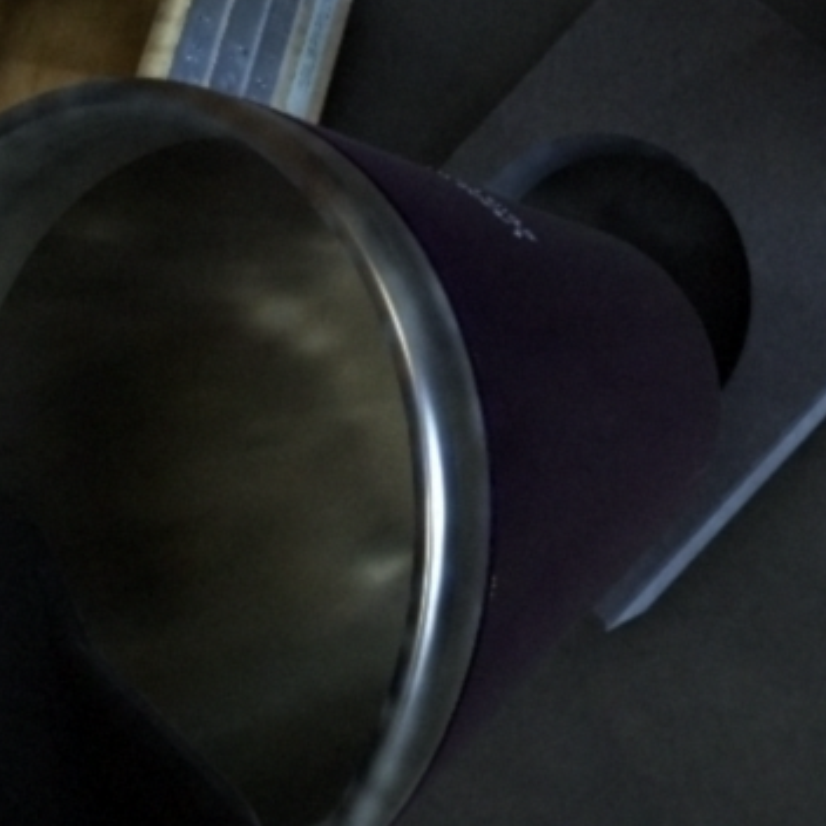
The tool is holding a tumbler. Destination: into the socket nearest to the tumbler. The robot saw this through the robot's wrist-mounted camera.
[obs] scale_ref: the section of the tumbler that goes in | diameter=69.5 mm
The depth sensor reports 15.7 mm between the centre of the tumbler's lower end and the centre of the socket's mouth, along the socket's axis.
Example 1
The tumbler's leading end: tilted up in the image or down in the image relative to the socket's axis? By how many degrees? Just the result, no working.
up, 6 degrees
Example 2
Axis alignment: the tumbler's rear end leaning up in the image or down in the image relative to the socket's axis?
down
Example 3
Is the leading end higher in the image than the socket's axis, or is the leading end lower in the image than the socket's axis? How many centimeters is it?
lower, 2.29 cm
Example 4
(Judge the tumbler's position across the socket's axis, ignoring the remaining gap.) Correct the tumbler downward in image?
No
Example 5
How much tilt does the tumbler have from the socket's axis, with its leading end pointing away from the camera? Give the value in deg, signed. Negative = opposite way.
-1
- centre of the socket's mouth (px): (593, 284)
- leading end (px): (563, 385)
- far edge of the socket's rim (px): (455, 244)
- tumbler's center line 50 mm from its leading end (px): (474, 403)
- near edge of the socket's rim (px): (748, 328)
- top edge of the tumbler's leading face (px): (595, 230)
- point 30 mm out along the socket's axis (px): (557, 267)
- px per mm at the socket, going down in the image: 4.4
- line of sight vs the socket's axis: 16 degrees
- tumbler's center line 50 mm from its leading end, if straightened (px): (487, 373)
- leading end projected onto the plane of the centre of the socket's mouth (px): (582, 388)
